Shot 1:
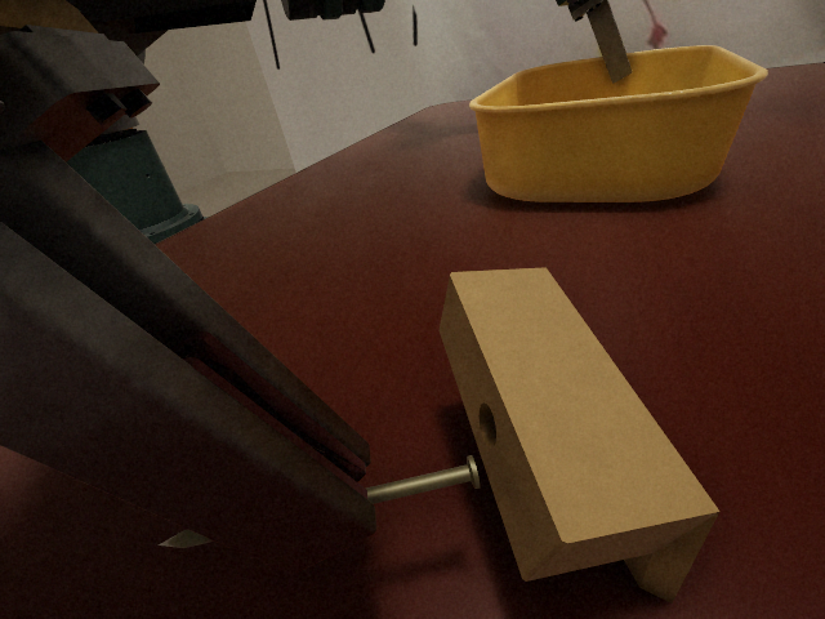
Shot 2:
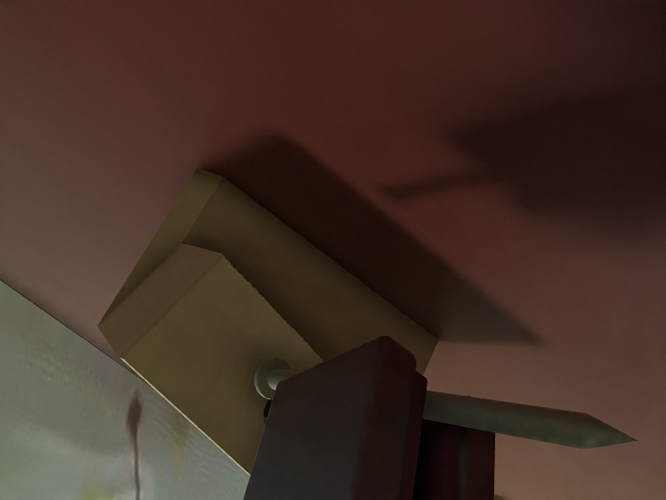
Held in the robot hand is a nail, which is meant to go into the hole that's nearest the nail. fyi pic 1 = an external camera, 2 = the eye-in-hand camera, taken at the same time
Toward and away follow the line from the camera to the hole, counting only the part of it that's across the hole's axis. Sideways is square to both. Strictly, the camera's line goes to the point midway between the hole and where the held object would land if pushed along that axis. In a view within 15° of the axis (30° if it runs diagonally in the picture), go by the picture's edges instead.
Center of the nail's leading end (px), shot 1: (475,471)
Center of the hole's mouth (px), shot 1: (487,425)
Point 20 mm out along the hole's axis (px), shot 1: (391,438)
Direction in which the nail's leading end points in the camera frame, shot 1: [0.98, -0.20, 0.06]
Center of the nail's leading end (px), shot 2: (272,378)
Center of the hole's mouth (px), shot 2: (291,412)
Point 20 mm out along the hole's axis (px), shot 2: (345,453)
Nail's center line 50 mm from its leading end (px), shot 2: (537,423)
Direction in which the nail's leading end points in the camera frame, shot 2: [-0.54, 0.07, 0.84]
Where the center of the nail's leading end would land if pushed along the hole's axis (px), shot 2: (261,371)
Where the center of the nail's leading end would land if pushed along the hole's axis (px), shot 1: (499,467)

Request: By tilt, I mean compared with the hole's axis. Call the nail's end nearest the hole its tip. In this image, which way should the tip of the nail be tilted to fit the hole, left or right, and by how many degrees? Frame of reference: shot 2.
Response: Right, 9 degrees

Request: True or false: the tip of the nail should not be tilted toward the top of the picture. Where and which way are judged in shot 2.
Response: False

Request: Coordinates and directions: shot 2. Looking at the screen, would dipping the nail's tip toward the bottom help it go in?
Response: No

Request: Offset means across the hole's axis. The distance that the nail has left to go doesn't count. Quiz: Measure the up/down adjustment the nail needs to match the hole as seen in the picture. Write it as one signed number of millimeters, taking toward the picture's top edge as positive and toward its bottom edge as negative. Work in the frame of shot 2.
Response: -7.0 mm

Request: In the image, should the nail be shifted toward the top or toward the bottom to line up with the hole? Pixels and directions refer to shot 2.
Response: Toward the bottom
